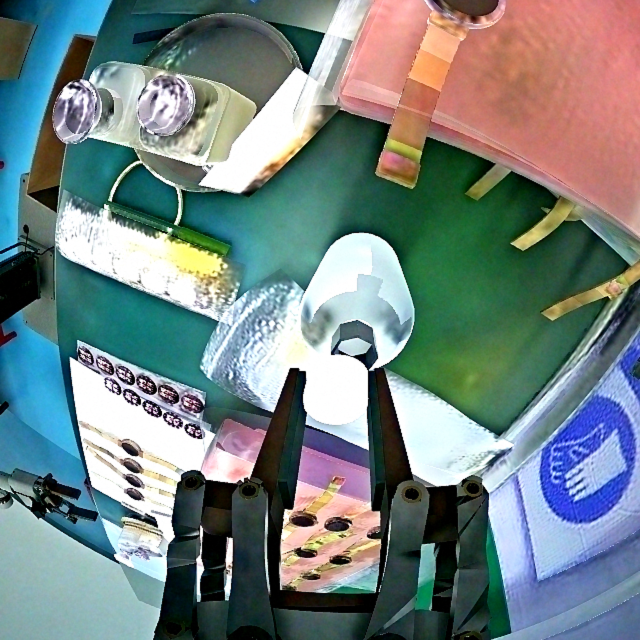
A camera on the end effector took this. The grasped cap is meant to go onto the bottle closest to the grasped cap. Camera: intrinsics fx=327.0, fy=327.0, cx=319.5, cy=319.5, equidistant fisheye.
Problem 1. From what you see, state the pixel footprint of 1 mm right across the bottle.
2.0

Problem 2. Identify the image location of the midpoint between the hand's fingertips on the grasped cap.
(336, 388)

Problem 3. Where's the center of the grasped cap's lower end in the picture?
(338, 377)

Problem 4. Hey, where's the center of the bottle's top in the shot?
(354, 355)

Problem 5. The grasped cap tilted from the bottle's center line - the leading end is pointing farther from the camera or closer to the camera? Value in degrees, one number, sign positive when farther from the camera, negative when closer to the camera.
-6.5

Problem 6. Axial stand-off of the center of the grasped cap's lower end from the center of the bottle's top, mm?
12.5 mm

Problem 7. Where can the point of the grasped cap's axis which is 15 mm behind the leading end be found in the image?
(337, 401)

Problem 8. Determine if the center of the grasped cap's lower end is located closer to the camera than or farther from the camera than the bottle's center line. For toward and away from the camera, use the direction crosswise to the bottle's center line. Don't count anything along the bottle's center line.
farther

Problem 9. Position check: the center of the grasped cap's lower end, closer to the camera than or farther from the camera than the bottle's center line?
farther

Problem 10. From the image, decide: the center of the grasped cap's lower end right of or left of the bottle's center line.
left

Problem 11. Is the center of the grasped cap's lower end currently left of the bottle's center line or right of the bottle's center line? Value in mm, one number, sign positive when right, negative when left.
-7.6

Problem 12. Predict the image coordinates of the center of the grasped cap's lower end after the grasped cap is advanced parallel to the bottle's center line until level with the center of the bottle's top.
(339, 361)
